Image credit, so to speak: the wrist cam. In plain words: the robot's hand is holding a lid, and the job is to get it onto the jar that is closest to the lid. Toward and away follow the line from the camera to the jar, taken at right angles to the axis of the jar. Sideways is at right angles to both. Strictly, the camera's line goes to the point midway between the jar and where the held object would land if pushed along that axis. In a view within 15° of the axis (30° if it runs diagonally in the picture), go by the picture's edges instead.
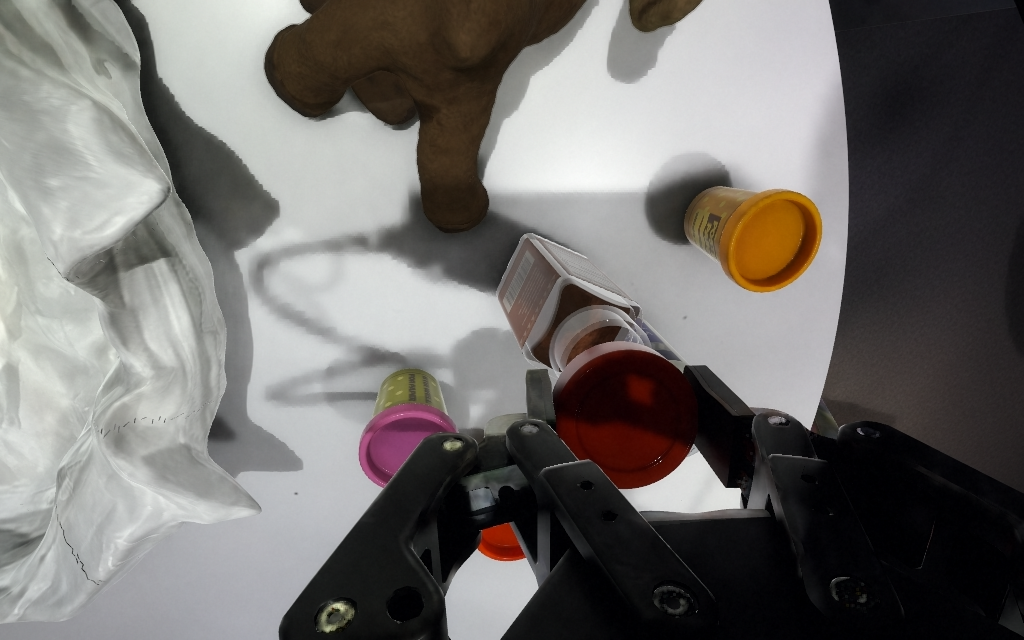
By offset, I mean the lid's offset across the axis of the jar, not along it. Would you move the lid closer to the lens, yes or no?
No
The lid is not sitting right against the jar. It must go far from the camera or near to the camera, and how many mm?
Far from the camera, by 6.8 mm.
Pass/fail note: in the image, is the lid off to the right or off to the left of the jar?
Off to the left
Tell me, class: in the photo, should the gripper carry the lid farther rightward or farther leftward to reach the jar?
It should carry it farther rightward.
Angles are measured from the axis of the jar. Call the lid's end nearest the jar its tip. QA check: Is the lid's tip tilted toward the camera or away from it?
The tip is tilted 19° away from the camera.
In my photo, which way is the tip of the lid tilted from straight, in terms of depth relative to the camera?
Away from the camera
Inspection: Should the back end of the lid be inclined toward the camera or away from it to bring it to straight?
The back end should be inclined 19° away from the camera.
